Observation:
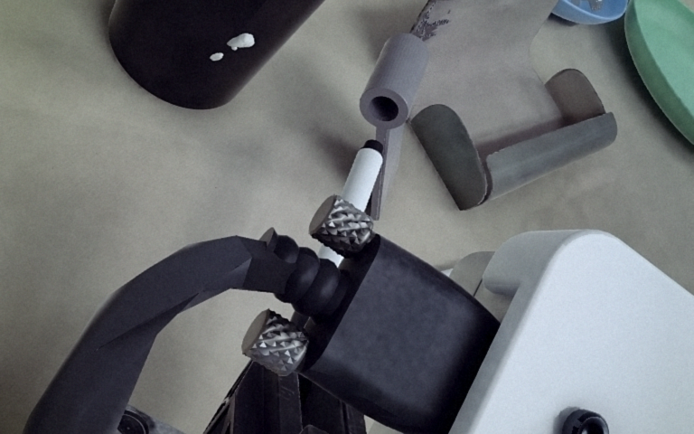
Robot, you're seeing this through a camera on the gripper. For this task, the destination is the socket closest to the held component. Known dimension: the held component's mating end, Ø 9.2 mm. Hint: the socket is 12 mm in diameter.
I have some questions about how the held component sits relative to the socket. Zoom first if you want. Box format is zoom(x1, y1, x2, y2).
zoom(310, 30, 530, 250)
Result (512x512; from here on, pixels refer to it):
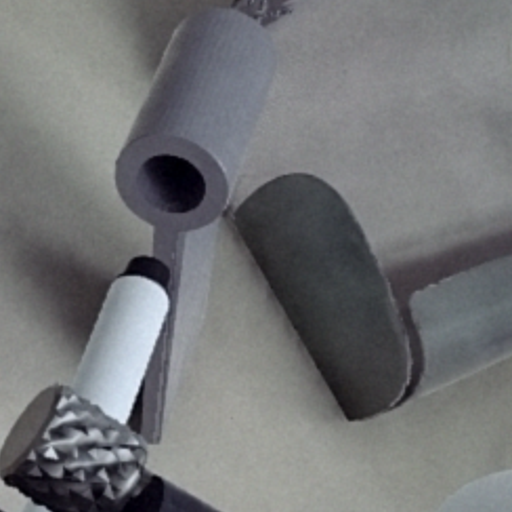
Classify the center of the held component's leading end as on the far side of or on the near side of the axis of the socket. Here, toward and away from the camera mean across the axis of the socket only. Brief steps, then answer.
Leading end at [149, 270], socket at [170, 184]
Gap along the axis ≈ 29.6 mm
Pushed straight in, it lands at [194, 158]
Its miss has a component of 32.9 px to the near side
Scale that way ≈ 4.78 px/mm
Offset = 32.9 / 4.78 = 6.9 mm
Final answer: Near side
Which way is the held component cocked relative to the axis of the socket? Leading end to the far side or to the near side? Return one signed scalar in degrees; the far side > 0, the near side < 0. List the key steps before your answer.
Leading end at [149, 270]
20 mm back along its center line: [111, 369]
If it were straight, that would be at [114, 357]
The difference has a component of 12.9 px to the far side
At about 4.83 px/mm, that's 12.9 / 4.83 = 2.7 mm
Its back end leans asin(2.7 / 20) = 8° that way, so its leading end points to the near side
Final answer: -8
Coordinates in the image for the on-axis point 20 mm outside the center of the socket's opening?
[140, 258]
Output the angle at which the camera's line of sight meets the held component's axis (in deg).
50
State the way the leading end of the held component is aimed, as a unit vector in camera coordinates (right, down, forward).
[0.30, -0.77, 0.56]
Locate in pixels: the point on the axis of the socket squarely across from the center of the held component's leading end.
[125, 296]
